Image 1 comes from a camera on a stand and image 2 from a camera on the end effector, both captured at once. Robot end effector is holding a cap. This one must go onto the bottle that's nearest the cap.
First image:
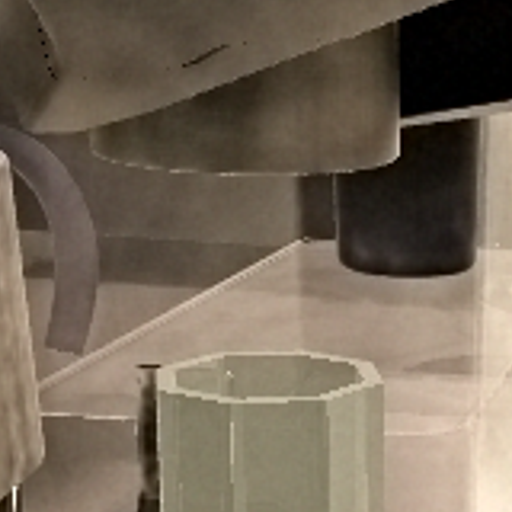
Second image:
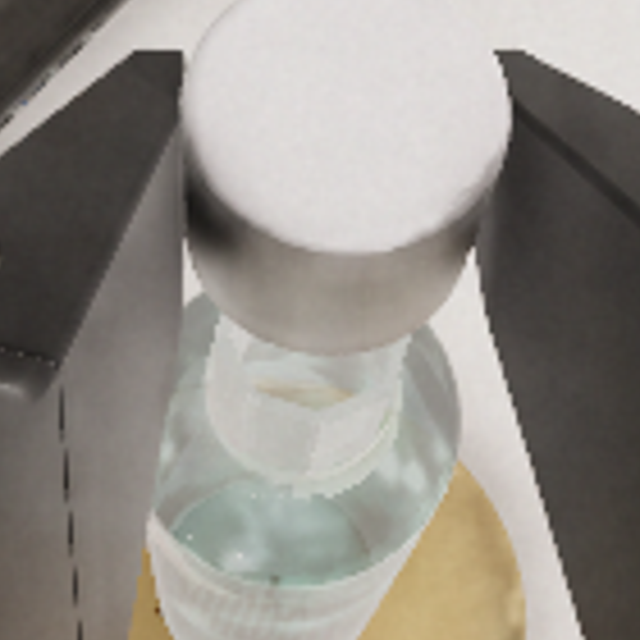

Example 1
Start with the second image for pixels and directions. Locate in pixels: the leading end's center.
(328, 223)
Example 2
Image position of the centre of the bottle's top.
(314, 332)
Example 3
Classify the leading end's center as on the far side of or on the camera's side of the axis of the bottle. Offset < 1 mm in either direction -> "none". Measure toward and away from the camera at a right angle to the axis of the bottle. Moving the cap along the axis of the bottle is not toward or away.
far side
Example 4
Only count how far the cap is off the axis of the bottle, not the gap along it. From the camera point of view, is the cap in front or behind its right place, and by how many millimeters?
Behind, 3.0 mm
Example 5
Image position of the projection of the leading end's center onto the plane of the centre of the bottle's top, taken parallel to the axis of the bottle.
(314, 301)
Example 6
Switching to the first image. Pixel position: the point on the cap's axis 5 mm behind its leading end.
(247, 88)
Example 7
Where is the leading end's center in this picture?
(248, 153)
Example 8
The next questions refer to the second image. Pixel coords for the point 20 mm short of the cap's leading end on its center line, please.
(346, 104)
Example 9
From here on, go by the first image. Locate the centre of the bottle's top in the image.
(269, 375)
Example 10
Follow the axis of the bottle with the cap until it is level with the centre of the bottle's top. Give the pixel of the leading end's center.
(253, 367)
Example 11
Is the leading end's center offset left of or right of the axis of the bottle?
left
